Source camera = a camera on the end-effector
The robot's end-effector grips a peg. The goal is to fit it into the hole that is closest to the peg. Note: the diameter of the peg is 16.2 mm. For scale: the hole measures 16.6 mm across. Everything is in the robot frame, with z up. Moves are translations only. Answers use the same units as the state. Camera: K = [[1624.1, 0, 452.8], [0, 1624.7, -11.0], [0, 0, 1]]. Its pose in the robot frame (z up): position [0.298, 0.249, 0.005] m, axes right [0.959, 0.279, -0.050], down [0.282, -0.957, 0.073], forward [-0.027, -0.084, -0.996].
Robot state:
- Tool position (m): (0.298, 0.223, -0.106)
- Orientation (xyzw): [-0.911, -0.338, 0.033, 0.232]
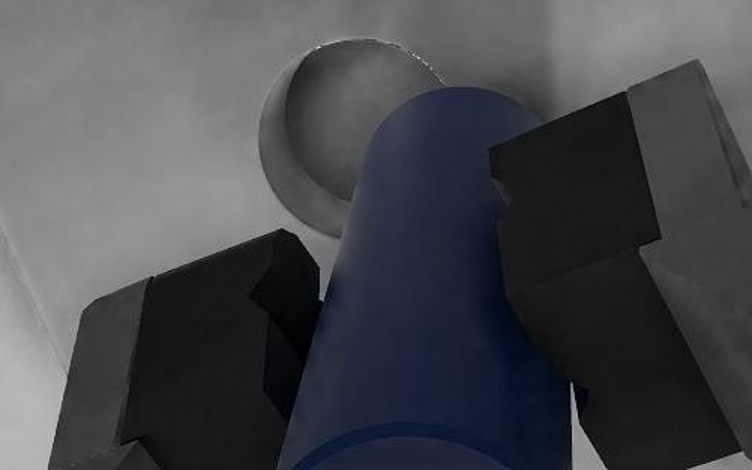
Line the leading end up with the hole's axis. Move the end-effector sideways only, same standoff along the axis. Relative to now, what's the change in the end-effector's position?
(-0.009, 0.000, 0.000)

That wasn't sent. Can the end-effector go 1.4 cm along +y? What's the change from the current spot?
(0.000, 0.014, 0.000)
